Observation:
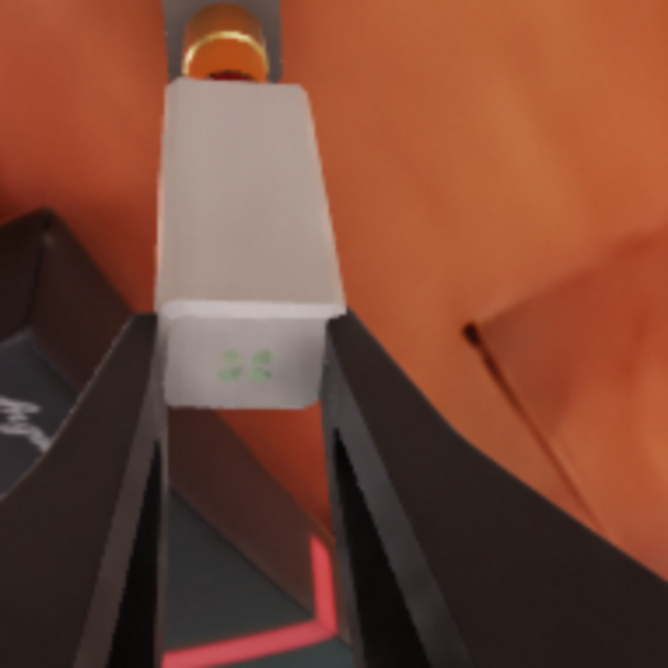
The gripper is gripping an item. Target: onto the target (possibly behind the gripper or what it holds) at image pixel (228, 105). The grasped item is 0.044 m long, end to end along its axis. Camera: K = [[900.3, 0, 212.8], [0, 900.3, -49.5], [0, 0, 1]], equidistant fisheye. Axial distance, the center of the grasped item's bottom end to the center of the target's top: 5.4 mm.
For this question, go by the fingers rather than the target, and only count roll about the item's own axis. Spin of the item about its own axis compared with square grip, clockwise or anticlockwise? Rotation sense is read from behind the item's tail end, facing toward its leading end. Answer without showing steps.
clockwise
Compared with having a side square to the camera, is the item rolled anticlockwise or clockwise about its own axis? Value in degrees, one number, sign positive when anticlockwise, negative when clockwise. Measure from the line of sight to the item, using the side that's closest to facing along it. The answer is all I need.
-9
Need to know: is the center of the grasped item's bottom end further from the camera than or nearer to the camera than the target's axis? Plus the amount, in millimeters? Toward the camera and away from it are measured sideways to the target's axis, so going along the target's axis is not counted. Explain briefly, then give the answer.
Leading end at (231, 136), target at (228, 105)
Gap along the axis ≈ 5.4 mm
Pushed straight on, it lands at (229, 118)
Its miss has a component of 12.4 px further from the camera
Scale that way ≈ 5.27 px/mm
Offset = 12.4 / 5.27 = 2.4 mm
=> further, 2.4 mm
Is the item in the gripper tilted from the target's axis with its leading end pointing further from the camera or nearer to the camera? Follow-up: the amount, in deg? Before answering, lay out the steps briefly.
Leading end at (231, 136)
30 mm back along its center line: (240, 281)
If it were straight, that would be at (241, 264)
The difference has a component of 18.3 px further from the camera
At about 5.64 px/mm, that's 18.3 / 5.64 = 3.2 mm
Its tail end leans asin(3.2 / 30) = 6° that way, so its leading end points nearer to the camera
=> nearer, 6 deg
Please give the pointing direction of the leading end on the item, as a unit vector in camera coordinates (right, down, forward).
[-0.02, -0.47, 0.88]
